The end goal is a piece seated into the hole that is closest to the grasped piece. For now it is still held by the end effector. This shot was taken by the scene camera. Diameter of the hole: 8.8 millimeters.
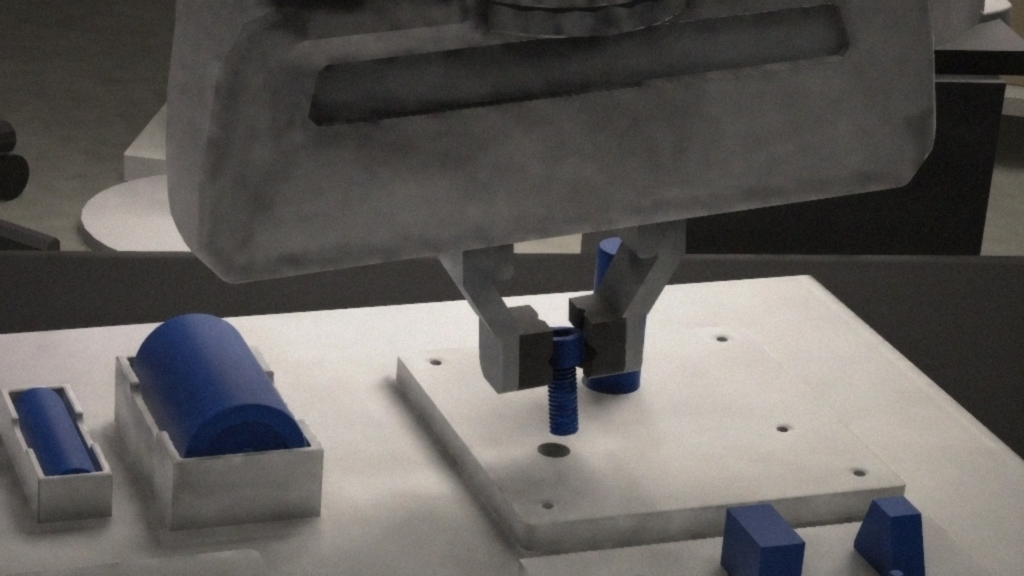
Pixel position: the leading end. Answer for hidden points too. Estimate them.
[564, 431]

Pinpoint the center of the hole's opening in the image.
[553, 449]

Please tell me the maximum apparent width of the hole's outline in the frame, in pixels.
33 px

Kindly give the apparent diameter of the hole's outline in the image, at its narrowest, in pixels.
14 px

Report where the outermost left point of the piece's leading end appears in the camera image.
[549, 431]

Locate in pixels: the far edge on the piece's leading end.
[564, 426]

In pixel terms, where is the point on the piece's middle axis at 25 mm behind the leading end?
[560, 343]

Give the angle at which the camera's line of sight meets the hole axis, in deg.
64 degrees

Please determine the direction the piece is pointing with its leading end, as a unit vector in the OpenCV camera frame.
[0.04, 0.95, 0.30]

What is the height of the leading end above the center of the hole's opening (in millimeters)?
4.6 mm

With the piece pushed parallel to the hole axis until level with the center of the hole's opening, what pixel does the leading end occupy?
[562, 446]

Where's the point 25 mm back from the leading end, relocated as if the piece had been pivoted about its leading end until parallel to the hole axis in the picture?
[571, 346]

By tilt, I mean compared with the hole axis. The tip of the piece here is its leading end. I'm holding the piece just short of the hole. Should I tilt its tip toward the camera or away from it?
Away from the camera.

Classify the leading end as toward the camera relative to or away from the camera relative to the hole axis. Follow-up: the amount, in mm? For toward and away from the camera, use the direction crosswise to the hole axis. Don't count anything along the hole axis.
away, 2.3 mm

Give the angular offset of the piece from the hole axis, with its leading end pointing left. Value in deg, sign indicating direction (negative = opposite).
-7

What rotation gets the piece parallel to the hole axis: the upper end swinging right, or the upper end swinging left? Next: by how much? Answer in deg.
right, 7 degrees

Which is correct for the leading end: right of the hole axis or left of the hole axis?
right

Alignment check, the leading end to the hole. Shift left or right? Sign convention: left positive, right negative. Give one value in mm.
2.4
